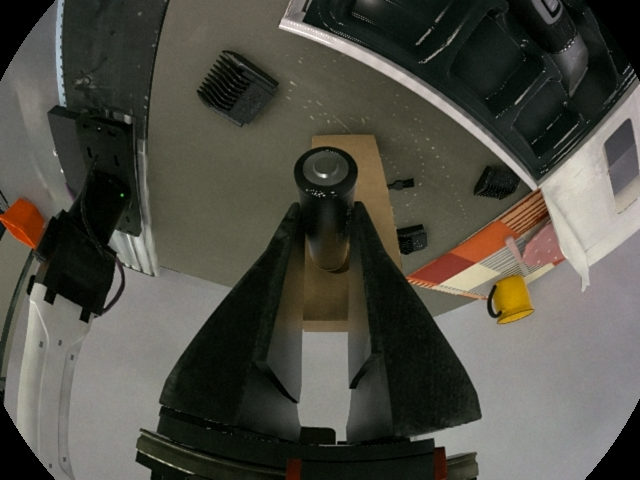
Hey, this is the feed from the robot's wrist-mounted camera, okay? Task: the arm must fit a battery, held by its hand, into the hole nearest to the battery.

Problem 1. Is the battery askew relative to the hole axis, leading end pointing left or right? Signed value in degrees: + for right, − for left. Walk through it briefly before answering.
Leading end at (328, 254)
50 mm back along its center line: (326, 201)
If it were straight, that would be at (322, 181)
The difference has a component of 3.4 px right
At about 2.92 px/mm, that's 3.4 / 2.92 = 1.2 mm
Its rear end leans asin(1.2 / 50) = 1° that way, so its leading end points left
Answer: -1
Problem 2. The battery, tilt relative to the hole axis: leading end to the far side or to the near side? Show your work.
If it were straight, the battery would be seen about 31° from end-on
It's seen about 21° from end-on
Its rear end leans 31 - 21 = 10° to the near side, so its leading end points to the far side
Answer: far side
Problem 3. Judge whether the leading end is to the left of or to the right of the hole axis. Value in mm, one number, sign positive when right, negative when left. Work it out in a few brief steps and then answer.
Leading end at (328, 254), hole at (337, 256)
Gap along the axis ≈ 2.3 mm
Pushed straight in, it lands at (328, 256)
Its miss has a component of 8.2 px left
Scale that way ≈ 1.91 px/mm
Offset = 8.2 / 1.91 = 4.3 mm
Answer: -4.3
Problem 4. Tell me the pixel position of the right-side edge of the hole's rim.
(356, 255)
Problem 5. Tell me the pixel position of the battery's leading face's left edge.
(310, 254)
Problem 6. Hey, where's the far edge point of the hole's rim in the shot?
(336, 240)
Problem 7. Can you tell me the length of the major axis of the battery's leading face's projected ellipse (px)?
35
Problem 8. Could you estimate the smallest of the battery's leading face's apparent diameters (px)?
33
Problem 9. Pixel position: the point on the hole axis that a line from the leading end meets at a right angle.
(337, 254)
